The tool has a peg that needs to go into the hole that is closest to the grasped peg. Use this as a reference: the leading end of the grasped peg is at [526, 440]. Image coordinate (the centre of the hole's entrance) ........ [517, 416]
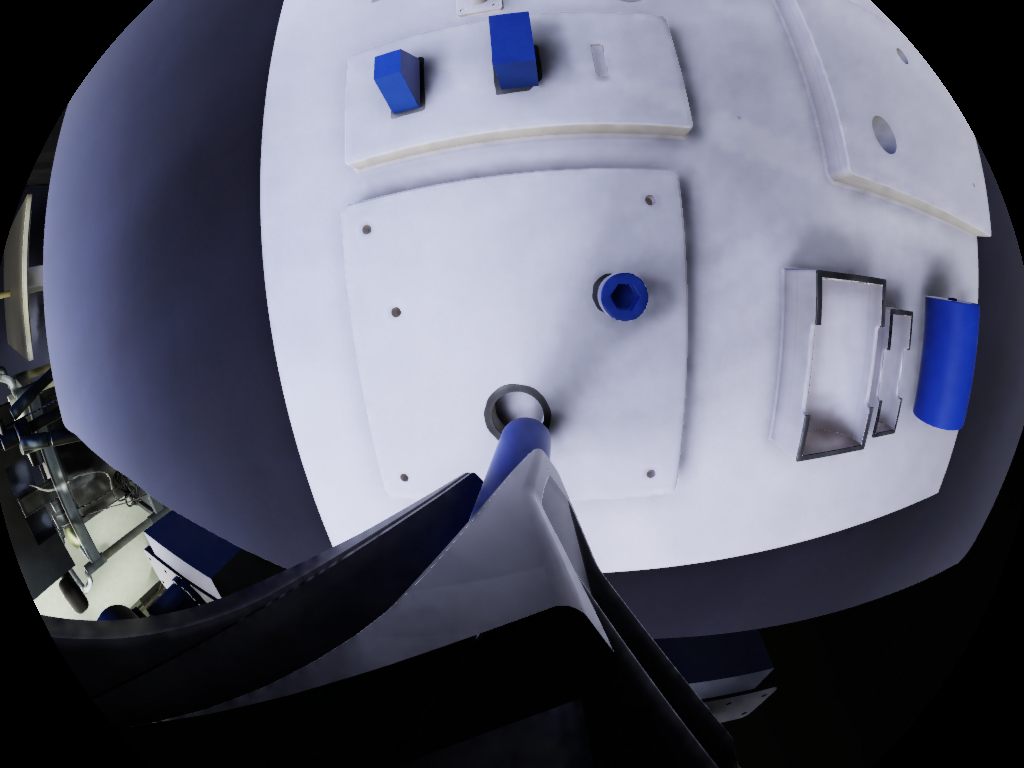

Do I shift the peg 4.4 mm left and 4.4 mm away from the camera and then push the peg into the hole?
Not yet. That move goes the wrong way. Move the peg 4.4 mm left and 4.4 mm towards the camera. Then guide it straight in.
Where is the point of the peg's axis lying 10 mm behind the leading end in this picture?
[522, 454]
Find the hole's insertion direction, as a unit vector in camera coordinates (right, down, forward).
[0.12, -0.28, 0.95]
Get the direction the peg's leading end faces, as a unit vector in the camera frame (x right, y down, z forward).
[0.13, -0.28, 0.95]
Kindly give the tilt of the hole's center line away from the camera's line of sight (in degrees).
22
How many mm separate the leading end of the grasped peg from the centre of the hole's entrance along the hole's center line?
6.5 mm
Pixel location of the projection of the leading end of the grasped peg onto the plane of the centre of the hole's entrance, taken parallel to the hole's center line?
[527, 431]
